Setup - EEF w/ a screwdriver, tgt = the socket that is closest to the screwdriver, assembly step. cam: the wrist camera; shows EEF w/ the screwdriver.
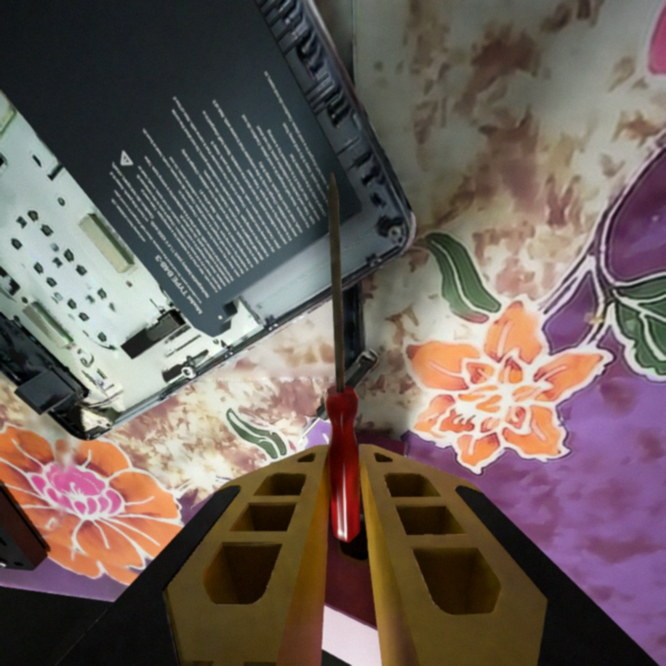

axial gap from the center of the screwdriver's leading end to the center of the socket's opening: 7 mm
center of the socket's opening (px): (357, 534)
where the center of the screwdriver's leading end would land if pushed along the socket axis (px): (347, 544)
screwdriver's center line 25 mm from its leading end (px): (343, 476)
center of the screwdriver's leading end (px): (346, 532)
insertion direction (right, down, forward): [0.07, 0.94, 0.33]
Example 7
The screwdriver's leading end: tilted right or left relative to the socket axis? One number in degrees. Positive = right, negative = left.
-1
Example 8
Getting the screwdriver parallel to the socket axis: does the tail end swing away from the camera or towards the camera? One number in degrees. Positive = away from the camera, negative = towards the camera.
-6
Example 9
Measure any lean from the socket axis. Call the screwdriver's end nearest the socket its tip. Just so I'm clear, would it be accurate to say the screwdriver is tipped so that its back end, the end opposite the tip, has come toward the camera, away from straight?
No
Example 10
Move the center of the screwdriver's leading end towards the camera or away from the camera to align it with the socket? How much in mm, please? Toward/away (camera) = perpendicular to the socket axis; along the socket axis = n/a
3 mm away
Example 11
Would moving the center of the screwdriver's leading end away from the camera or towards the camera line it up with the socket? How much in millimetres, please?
3 mm away
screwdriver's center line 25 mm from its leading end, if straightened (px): (342, 483)
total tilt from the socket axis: 6 degrees
